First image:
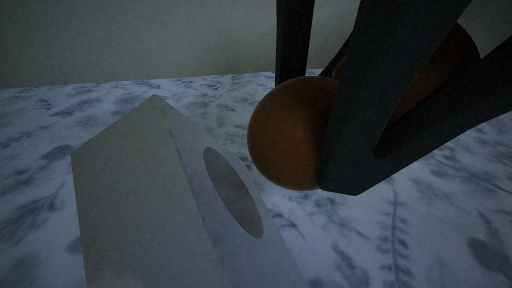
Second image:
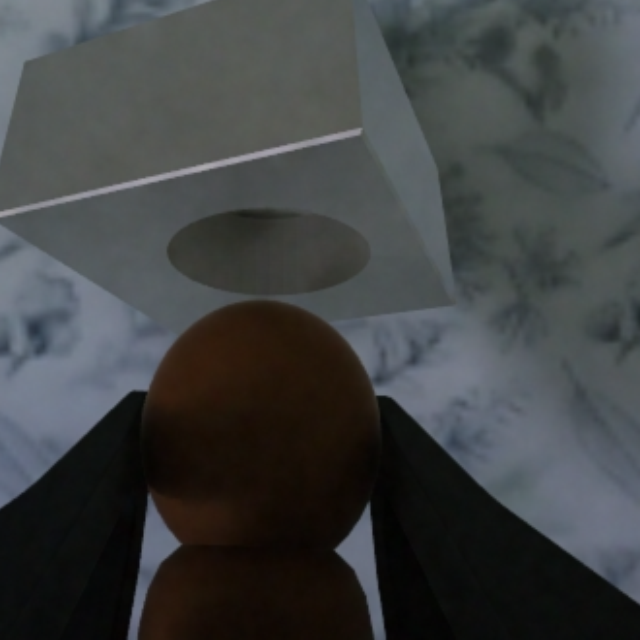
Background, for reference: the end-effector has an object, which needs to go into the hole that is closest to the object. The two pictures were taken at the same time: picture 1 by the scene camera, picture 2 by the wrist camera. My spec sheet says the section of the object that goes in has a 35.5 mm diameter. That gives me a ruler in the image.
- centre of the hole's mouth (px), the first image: [235, 190]
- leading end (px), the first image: [253, 163]
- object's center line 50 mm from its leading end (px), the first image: [390, 84]
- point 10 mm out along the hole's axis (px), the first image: [258, 175]
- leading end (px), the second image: [263, 304]
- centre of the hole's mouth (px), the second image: [268, 257]
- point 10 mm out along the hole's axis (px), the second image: [268, 310]
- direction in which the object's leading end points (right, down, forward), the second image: [0.03, -0.88, 0.48]
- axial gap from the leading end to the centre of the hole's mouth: 11.4 mm
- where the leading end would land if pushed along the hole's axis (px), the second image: [264, 241]
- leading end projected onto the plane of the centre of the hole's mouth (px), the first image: [225, 182]

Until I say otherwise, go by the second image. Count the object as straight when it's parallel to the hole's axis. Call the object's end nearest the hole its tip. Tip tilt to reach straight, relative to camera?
3° away from the camera.

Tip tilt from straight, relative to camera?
3° toward the camera.

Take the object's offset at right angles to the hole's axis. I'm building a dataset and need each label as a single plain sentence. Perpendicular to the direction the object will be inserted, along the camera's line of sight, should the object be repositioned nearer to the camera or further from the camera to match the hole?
It should be repositioned further from the camera.

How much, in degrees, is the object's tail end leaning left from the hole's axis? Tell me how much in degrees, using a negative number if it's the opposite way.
1

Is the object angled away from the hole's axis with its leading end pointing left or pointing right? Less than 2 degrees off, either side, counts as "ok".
ok

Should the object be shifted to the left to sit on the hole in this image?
No

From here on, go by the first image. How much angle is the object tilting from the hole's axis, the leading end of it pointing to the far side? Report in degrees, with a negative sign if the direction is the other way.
-2

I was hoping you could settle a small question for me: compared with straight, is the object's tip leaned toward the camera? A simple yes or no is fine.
Yes

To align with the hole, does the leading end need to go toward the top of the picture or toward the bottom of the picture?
down

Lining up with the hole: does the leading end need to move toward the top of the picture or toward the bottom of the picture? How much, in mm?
down, 4.2 mm
